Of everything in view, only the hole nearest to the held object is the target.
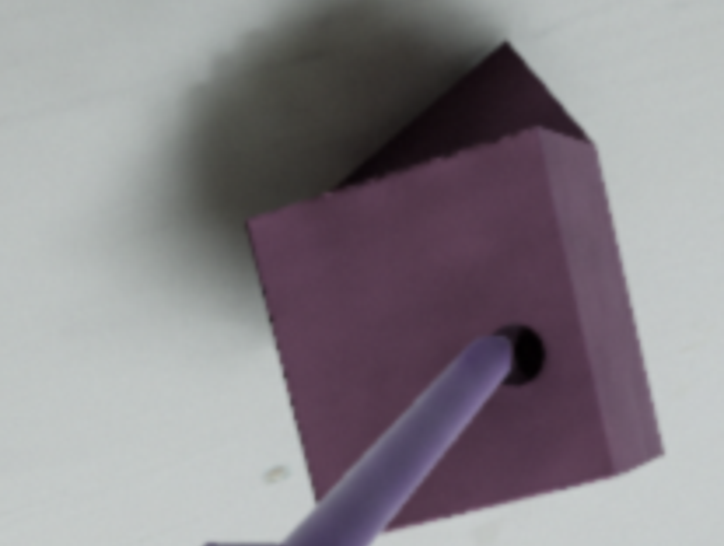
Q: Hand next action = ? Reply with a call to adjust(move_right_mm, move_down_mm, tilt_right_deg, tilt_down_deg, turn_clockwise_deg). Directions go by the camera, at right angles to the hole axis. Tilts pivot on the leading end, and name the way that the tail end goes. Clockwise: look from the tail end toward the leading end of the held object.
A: adjust(0.8, 1.8, -5, -9, 0)
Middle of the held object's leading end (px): (503, 342)
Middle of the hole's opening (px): (514, 355)
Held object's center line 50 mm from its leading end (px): (431, 424)
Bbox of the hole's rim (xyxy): [484, 323, 544, 386]
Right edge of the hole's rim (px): (544, 355)
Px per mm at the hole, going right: 7.3
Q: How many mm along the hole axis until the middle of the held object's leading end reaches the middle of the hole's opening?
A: Hard to tell when looking along the axis: roughly 0 to 10 mm. A look from the side would help.
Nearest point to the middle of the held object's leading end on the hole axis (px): (508, 355)
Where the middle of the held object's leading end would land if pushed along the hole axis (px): (509, 341)
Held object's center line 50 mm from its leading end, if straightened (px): (389, 353)
